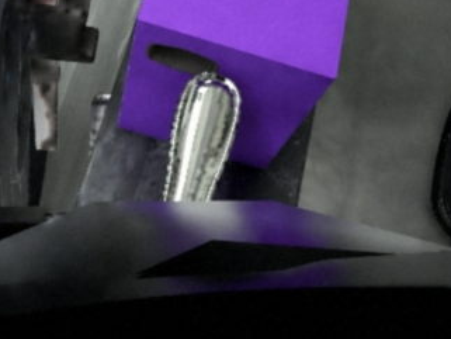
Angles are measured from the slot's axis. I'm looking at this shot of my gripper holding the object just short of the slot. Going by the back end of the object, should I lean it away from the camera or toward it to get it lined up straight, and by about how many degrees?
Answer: Toward the camera, 8°
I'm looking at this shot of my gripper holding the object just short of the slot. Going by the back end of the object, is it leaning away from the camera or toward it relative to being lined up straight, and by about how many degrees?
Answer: Away from the camera, 8°
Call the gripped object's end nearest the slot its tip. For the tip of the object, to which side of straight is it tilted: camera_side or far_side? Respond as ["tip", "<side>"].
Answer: ["tip", "camera_side"]
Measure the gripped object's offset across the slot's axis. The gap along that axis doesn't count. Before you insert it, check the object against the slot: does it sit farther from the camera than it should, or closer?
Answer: Farther
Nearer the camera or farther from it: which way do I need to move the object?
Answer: Nearer the camera.
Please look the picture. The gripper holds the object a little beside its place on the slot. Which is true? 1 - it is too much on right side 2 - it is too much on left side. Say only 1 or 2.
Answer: 1
